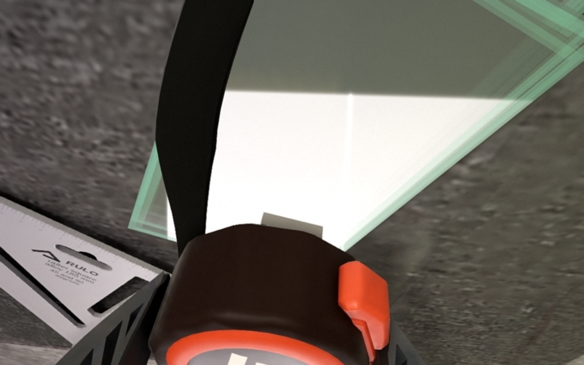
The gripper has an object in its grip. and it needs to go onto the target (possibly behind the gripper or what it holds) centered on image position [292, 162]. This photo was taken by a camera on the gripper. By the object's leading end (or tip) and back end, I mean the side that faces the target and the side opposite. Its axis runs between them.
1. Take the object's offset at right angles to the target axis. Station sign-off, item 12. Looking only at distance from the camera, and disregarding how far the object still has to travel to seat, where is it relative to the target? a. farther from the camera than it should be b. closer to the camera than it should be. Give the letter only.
b
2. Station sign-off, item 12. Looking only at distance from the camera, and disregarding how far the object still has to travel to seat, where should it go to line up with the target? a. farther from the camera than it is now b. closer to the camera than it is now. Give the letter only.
a
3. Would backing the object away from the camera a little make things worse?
No
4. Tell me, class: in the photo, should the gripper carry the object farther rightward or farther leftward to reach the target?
It should carry it farther rightward.
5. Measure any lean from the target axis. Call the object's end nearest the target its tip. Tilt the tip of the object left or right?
Left
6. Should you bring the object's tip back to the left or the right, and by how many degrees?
The left, 2°
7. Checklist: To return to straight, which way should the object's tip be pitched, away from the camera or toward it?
The tip should be pitched 7° toward the camera.
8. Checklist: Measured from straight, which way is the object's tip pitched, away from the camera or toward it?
The tip is pitched 7° away from the camera.
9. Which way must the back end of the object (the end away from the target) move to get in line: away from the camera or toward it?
Away from the camera
